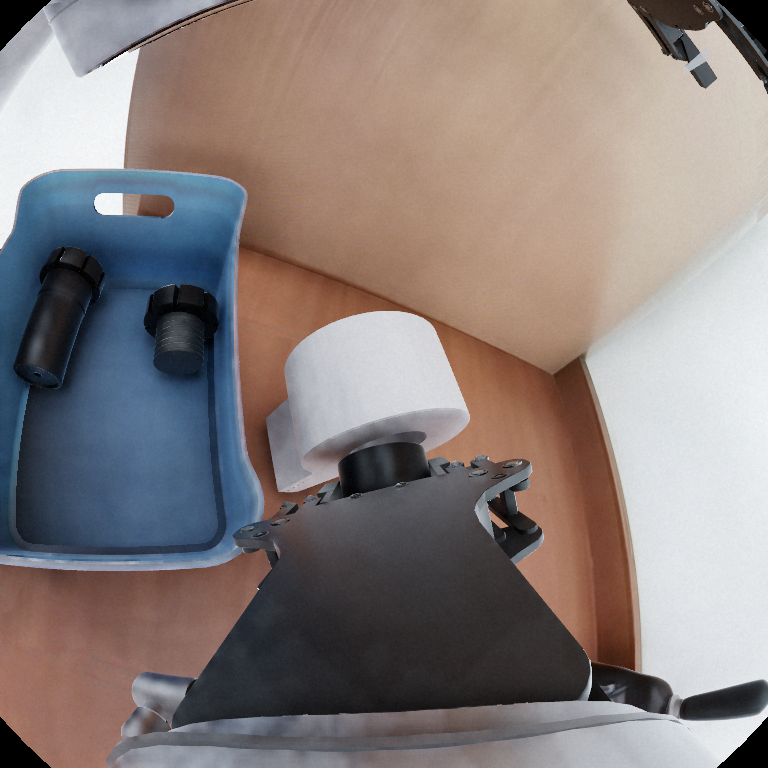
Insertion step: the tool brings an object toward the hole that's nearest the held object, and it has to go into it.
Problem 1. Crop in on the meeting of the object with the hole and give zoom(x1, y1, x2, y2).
zoom(290, 340, 470, 520)
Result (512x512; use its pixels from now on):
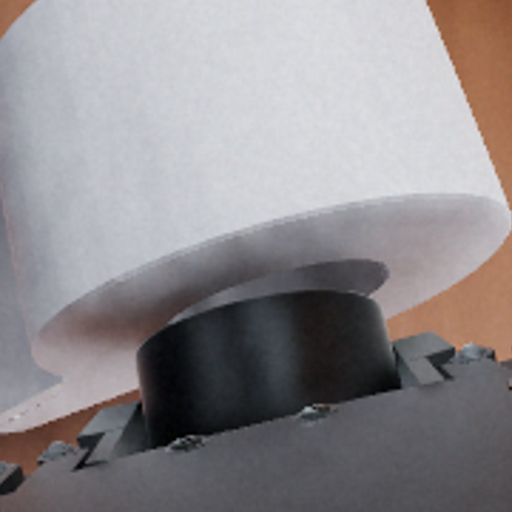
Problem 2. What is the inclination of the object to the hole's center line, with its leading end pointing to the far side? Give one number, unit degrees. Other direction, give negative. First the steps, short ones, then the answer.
If it were straight, the object would be seen about 77° from end-on
It's seen about 73° from end-on
Its tail end leans 77 - 73 = 4° to the near side, so its leading end points to the far side
So: +4
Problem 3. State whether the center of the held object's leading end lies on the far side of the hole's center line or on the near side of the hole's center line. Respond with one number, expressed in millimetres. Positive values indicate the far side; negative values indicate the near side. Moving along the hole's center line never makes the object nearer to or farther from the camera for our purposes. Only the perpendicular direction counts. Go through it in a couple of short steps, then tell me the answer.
Leading end at (258, 336), hole at (277, 306)
Gap along the axis ≈ 7.8 mm
Pushed straight in, it lands at (246, 294)
Its miss has a component of 19.9 px to the near side
Scale that way ≈ 1.43 px/mm
Offset = 19.9 / 1.43 = 13.9 mm
So: -13.9
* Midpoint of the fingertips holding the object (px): (277, 418)
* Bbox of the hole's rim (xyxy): [163, 259, 389, 346]
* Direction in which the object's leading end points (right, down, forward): [-0.20, -0.85, 0.48]
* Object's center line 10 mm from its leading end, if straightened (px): (274, 391)
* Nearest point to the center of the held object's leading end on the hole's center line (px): (289, 345)
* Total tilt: 5°
